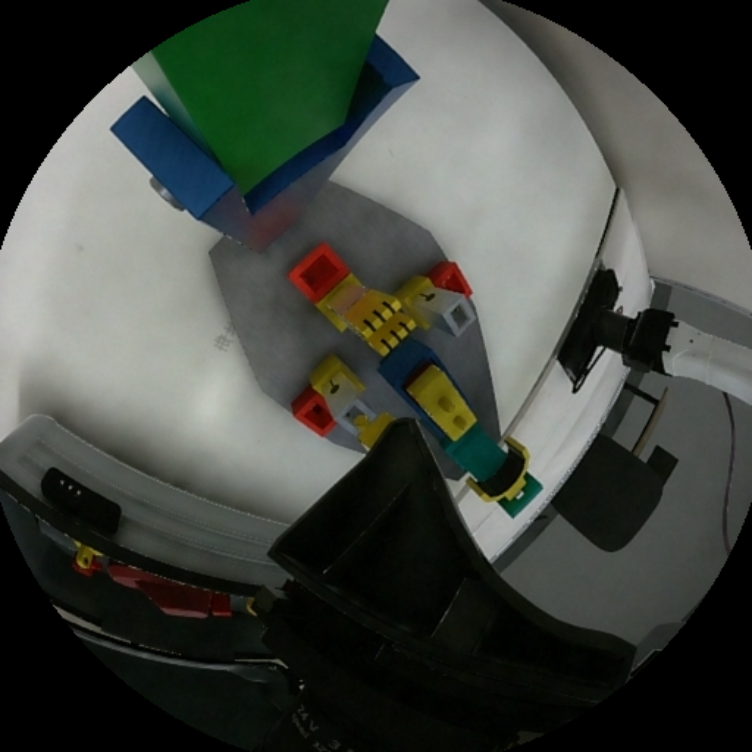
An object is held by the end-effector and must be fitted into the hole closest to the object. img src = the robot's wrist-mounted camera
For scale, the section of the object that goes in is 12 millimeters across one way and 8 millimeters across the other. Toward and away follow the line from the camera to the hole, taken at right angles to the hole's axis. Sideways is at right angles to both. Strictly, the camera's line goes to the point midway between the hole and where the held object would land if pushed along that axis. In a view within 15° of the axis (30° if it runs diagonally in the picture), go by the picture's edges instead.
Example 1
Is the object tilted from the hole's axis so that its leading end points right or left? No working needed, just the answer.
Left
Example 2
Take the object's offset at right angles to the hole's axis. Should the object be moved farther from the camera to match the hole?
Yes
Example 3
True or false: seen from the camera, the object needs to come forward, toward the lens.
False
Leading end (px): (361, 423)
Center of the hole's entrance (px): (356, 417)
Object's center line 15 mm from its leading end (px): (375, 433)
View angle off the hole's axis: 37°
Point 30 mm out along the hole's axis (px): (371, 445)
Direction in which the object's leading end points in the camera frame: [-0.55, -0.24, 0.80]
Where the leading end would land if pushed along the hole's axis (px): (354, 411)
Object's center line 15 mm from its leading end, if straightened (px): (369, 438)
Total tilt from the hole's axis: 15°
